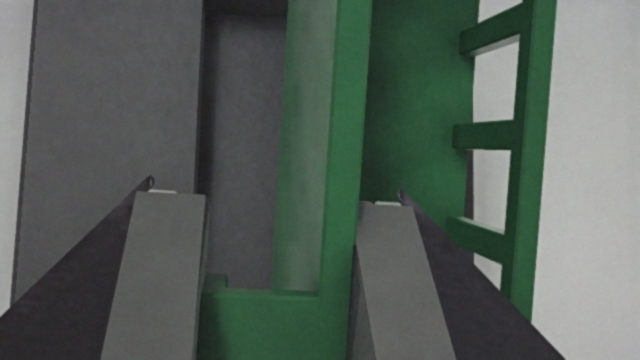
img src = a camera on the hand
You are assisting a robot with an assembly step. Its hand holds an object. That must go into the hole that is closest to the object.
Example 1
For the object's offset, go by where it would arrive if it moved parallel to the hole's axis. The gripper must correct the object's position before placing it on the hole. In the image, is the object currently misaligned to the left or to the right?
To the right
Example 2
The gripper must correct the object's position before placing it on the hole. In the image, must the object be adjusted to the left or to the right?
To the left
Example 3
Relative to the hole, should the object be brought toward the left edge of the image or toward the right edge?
It should be brought toward the left edge.
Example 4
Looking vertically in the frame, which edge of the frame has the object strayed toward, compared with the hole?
The top edge
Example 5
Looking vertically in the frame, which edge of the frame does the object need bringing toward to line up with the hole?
The bottom edge
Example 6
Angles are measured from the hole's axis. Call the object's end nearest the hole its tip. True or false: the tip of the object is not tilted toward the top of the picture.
False
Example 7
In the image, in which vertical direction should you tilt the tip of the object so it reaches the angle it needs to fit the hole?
Down
